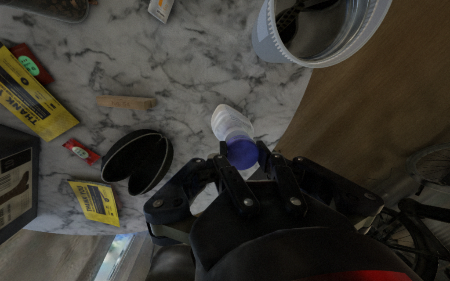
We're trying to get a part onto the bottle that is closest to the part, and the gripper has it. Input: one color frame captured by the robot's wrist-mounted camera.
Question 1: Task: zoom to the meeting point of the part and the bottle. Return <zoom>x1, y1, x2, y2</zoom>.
<zoom>190, 100, 290, 200</zoom>
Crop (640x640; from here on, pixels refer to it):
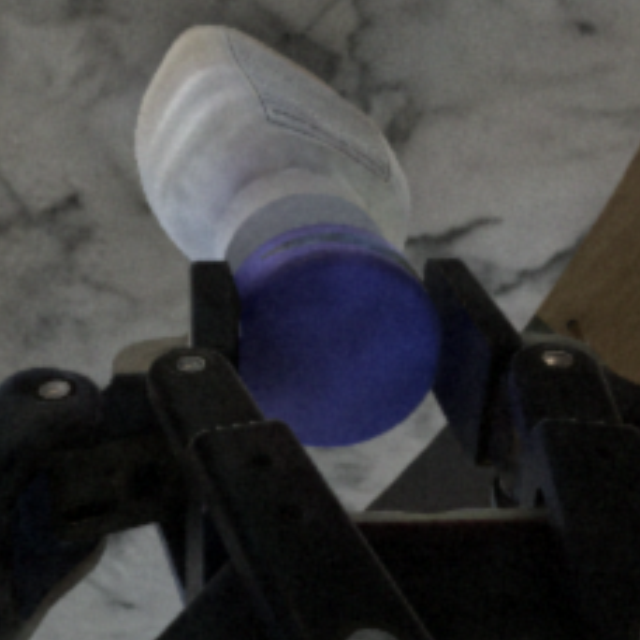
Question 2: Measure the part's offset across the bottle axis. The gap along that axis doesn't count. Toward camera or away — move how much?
2 mm toward the camera.
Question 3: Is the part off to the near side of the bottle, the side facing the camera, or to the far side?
far
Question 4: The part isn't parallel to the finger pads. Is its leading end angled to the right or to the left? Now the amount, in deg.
left, 0.2 degrees
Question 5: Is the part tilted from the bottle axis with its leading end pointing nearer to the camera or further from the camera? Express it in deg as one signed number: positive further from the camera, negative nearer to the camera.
0.4
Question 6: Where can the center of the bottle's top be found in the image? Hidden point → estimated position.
[307, 272]
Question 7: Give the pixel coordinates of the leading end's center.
[322, 319]
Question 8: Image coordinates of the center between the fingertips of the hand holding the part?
[322, 303]
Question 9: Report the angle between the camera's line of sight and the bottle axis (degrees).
26.7 degrees
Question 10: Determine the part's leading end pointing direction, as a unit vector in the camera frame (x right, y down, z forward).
[-0.06, -0.41, 0.91]
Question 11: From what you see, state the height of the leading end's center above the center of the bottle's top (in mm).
18 mm
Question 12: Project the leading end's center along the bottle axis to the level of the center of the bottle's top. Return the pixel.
[308, 278]
